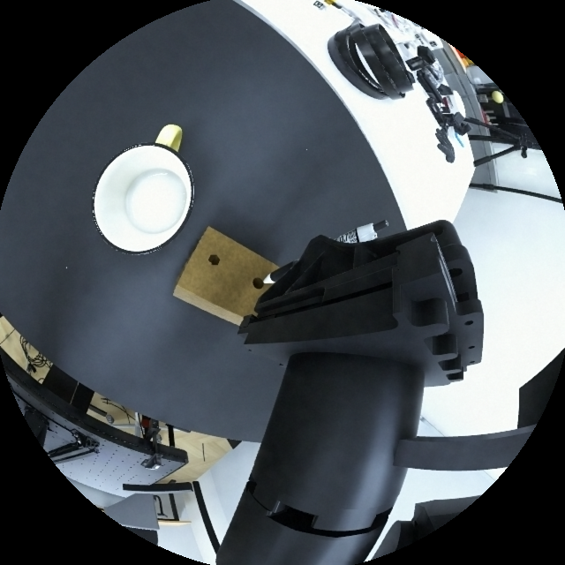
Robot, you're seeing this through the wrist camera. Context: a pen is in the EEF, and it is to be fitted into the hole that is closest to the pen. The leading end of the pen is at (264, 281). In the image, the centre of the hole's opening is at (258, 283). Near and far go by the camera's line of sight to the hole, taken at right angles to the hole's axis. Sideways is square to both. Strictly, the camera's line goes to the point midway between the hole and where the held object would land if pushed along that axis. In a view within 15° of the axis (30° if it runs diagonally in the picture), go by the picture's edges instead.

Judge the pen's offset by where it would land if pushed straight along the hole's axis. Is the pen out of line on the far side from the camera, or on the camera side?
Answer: On the far side from the camera, 4 mm.
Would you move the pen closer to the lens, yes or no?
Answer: Yes
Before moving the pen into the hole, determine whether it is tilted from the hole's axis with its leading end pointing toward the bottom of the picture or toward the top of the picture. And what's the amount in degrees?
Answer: 1.3° up
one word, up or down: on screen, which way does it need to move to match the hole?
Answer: up
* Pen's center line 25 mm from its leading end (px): (278, 275)
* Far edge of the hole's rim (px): (262, 280)
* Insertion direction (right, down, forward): [-0.57, 0.27, 0.78]
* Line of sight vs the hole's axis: 32.4°
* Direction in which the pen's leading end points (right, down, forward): [-0.58, 0.25, 0.77]
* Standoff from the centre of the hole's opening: 0.007 m
